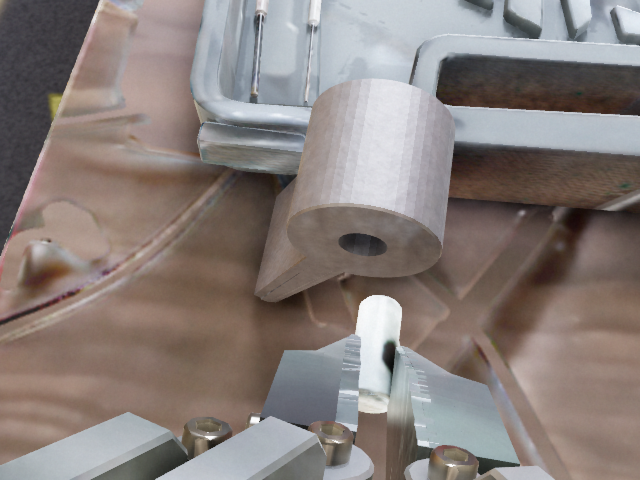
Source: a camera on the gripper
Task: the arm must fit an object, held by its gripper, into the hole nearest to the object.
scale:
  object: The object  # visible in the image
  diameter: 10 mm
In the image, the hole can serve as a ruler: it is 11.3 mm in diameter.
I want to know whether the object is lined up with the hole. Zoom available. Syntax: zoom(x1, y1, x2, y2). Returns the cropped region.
zoom(260, 180, 540, 460)
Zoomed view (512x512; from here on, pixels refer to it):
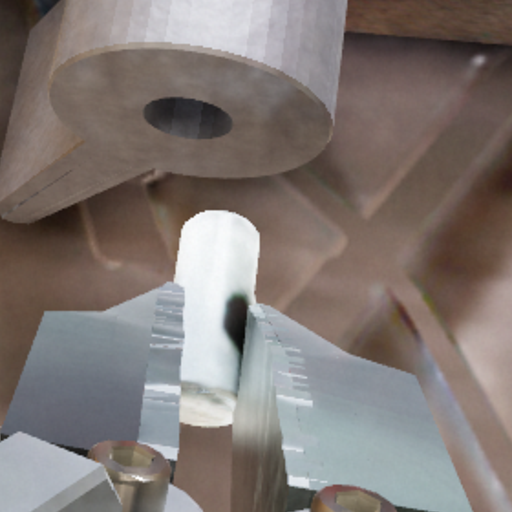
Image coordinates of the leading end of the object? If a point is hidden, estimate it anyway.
[221, 229]
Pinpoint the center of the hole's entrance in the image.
[187, 118]
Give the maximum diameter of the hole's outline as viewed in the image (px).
91 px
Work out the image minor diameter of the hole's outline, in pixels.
40 px
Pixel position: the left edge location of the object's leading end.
[183, 223]
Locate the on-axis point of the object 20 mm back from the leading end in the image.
[200, 387]
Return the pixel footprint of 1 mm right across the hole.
8.0
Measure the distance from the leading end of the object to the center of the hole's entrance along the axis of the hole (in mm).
16 mm
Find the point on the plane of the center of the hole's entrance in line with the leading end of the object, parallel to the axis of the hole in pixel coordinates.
[240, 103]
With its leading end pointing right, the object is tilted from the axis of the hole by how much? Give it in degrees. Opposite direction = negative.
0
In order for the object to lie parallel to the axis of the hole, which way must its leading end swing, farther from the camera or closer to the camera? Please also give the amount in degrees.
Closer, 11°
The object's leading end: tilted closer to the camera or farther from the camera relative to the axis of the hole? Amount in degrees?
Farther, 11°
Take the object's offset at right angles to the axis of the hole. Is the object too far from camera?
No
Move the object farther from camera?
Yes
